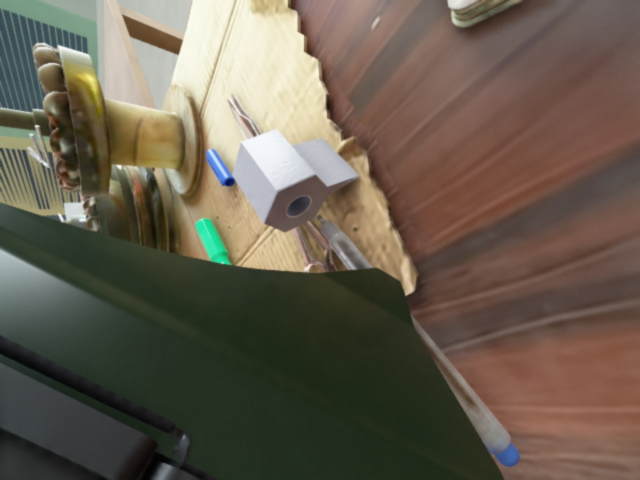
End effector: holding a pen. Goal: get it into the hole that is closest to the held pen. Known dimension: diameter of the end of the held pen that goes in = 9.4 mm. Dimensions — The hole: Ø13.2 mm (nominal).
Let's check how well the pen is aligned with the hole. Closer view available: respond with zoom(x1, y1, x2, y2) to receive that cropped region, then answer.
zoom(280, 170, 380, 270)
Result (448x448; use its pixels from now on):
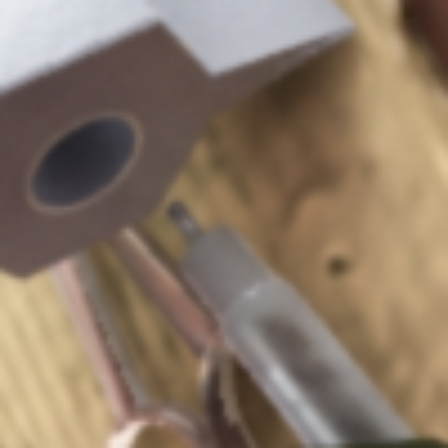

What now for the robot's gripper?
Move the pen 4.8 mm left and 10.6 mm toward the camera. Then slide it straight in.
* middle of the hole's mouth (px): (84, 163)
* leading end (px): (170, 204)
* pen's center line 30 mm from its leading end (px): (326, 401)
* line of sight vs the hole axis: 57 degrees
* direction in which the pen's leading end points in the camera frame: [-0.55, -0.73, 0.41]
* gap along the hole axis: 4.6 mm
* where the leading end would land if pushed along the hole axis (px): (149, 177)
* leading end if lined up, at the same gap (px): (106, 192)
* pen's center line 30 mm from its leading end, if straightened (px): (326, 402)
